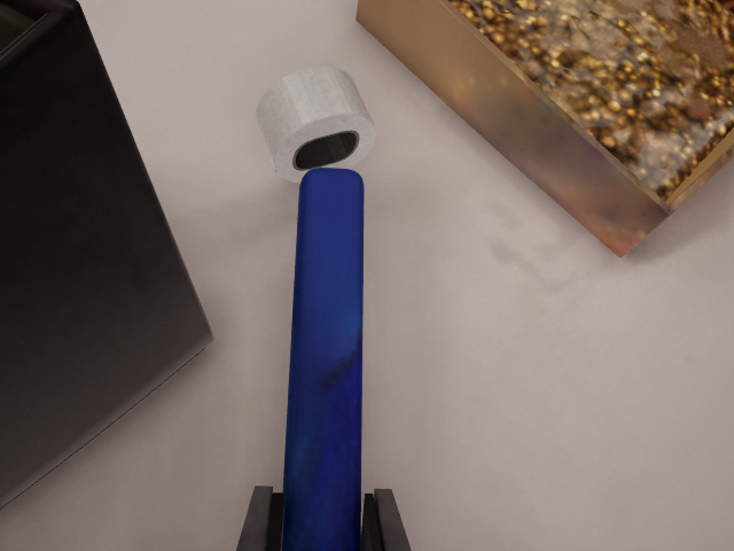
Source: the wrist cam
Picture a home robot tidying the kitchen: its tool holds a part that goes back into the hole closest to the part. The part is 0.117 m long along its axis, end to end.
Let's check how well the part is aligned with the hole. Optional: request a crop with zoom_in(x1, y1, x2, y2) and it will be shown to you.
zoom_in(210, 60, 580, 430)
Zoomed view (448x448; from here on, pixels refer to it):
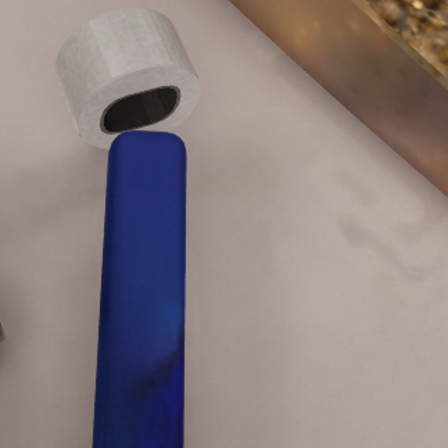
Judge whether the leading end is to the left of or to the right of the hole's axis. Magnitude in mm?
0.9 mm left
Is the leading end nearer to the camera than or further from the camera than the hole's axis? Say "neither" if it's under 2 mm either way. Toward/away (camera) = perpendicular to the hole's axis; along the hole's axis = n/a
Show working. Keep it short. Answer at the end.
Leading end at (147, 136), hole at (140, 110)
Gap along the axis ≈ 9.4 mm
Pushed straight in, it lands at (134, 105)
Its miss has a component of 6.7 px nearer to the camera
Scale that way ≈ 2.19 px/mm
Offset = 6.7 / 2.19 = 3.1 mm
Final answer: Nearer
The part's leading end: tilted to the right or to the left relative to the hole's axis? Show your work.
Leading end at (147, 136)
50 mm back along its center line: (141, 334)
If it were straight, that would be at (225, 318)
The difference has a component of 83.3 px to the left
At about 4.52 px/mm, that's 83.3 / 4.52 = 18.4 mm
Its rear end leans asin(18.4 / 50) = 22° that way, so its leading end points to the right
Final answer: Right
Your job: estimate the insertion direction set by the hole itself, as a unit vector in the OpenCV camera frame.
[-0.36, -0.87, 0.34]
